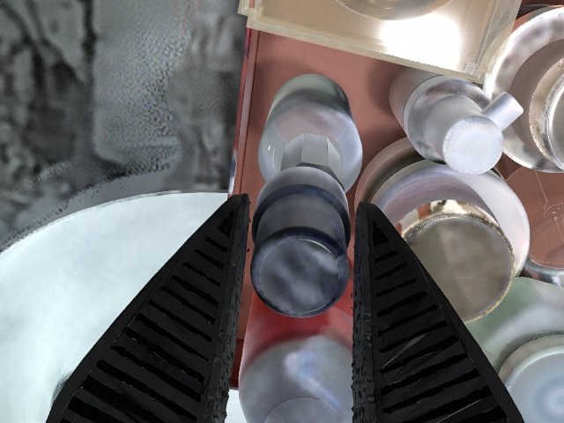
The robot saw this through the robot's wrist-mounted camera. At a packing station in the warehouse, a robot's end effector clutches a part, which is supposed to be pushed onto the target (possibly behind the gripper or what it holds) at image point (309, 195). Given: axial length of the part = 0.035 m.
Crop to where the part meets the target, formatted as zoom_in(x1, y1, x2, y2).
zoom_in(220, 110, 410, 300)
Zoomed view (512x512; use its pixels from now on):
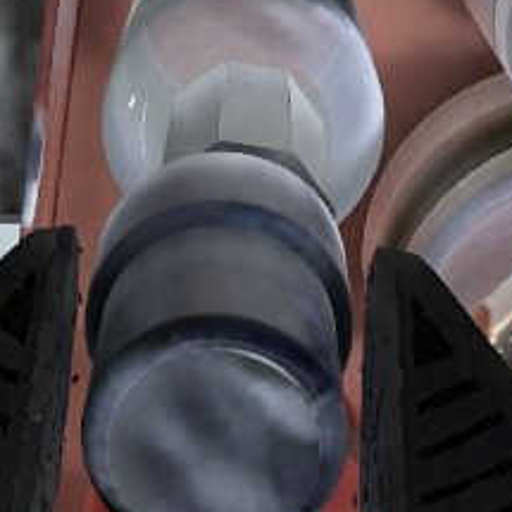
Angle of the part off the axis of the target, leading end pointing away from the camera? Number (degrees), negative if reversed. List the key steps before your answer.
Leading end at (220, 271)
30 mm back along its center line: (214, 417)
If it were straight, that would be at (214, 413)
The difference has a component of 4.0 px further from the camera
At about 13.38 px/mm, that's 4.0 / 13.38 = 0.3 mm
Its back end leans asin(0.3 / 30) = 1° that way, so its leading end points nearer to the camera
Answer: -1
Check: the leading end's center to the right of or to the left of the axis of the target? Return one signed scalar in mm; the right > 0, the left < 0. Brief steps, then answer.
Leading end at (220, 271), target at (241, 231)
Gap along the axis ≈ 2.6 mm
Pushed straight on, it lands at (221, 261)
Its miss has a component of 19.0 px to the left
Scale that way ≈ 11.72 px/mm
Offset = 19.0 / 11.72 = 1.6 mm
Answer: -1.6
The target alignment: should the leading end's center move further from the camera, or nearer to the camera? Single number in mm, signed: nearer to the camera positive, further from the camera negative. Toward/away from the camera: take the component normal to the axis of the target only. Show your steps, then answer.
Leading end at (220, 271), target at (241, 231)
Gap along the axis ≈ 2.6 mm
Pushed straight on, it lands at (221, 261)
Its miss has a component of 30.6 px further from the camera
Scale that way ≈ 11.13 px/mm
Offset = 30.6 / 11.13 = 2.7 mm
Answer: 2.7
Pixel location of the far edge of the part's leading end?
(217, 386)
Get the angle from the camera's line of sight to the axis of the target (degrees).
18
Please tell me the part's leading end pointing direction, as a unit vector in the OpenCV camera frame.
[0.04, -0.34, 0.94]
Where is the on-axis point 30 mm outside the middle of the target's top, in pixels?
(239, 363)
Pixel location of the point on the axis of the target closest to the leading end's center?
(241, 241)
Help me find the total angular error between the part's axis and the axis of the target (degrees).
1
